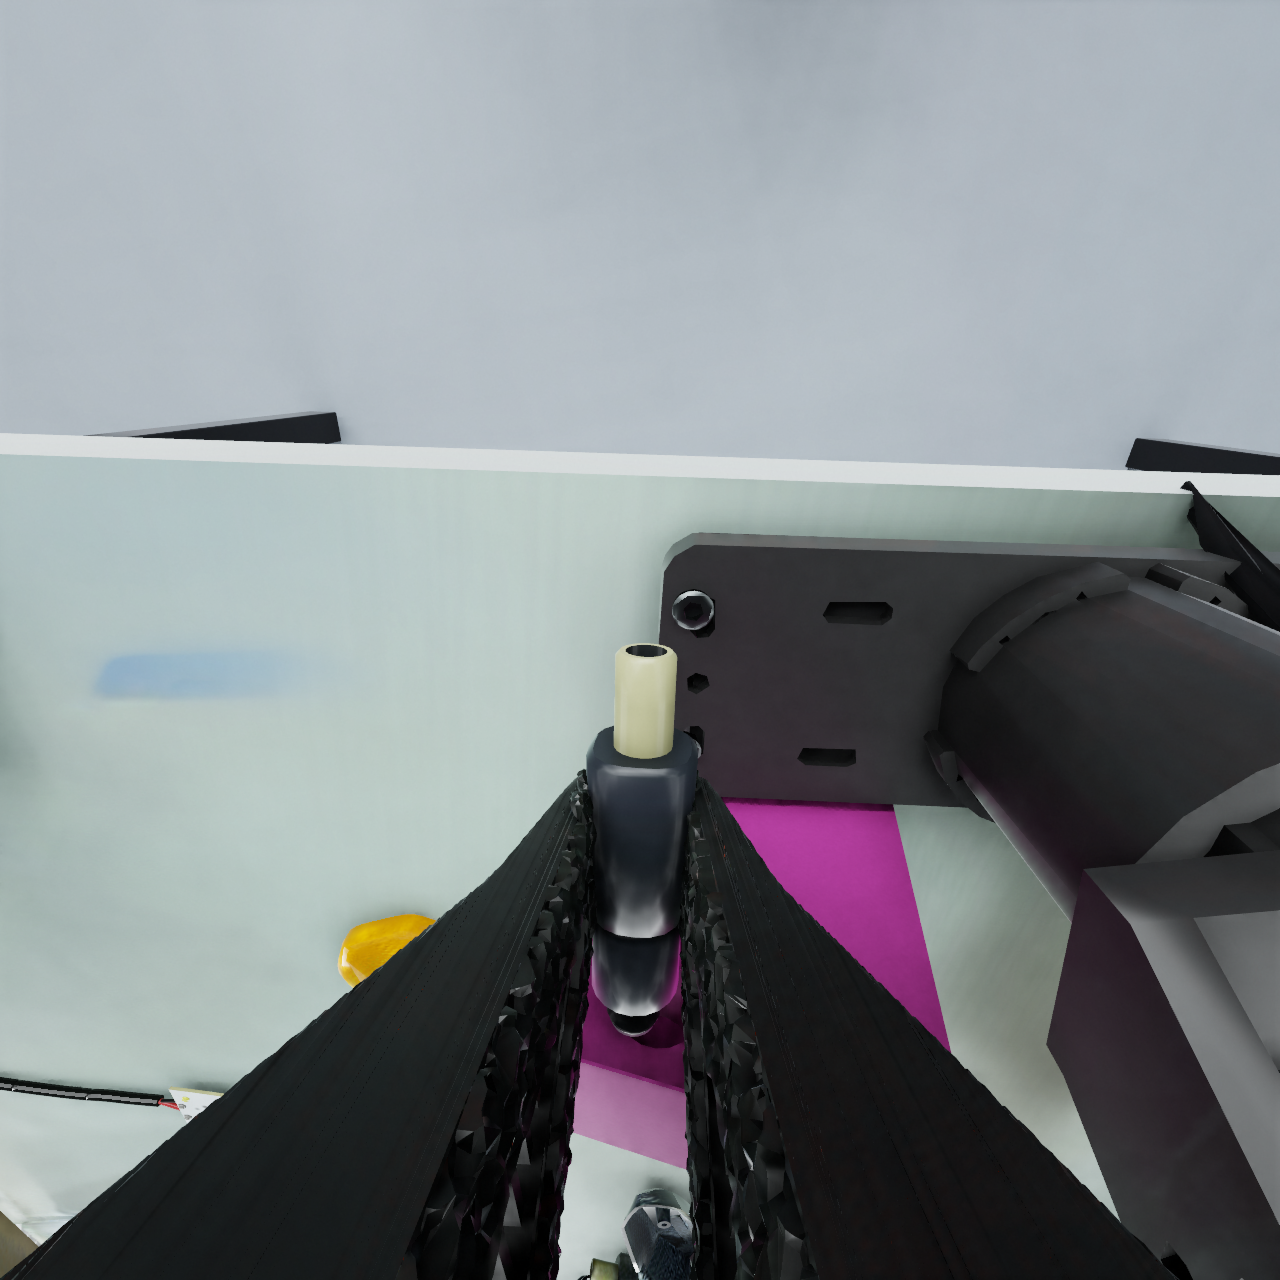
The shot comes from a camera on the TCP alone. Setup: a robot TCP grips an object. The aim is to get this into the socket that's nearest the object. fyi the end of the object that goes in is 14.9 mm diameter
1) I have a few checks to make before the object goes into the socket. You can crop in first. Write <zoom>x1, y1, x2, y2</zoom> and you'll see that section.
<zoom>390, 760, 880, 1250</zoom>
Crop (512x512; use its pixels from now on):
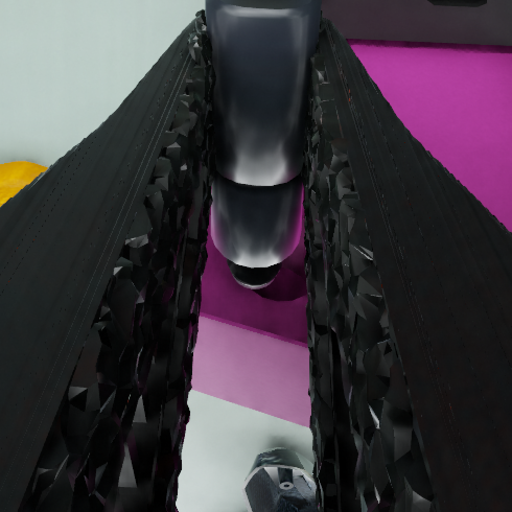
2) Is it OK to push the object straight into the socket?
Not yet. Tilt the object's back end 9 degrees to the near side, pivoting on its leading end. Shift the object 4 mm right and 5 mm to the far side. Then guide it straight in.
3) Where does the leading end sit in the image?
[254, 267]
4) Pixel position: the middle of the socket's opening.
[279, 253]
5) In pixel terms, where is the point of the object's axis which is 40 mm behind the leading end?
[261, 60]
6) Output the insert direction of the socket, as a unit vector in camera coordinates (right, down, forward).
[-0.04, 0.90, 0.43]
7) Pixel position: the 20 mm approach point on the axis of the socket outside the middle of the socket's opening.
[286, 175]
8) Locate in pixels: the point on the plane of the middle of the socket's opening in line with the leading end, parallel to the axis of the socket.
[253, 277]
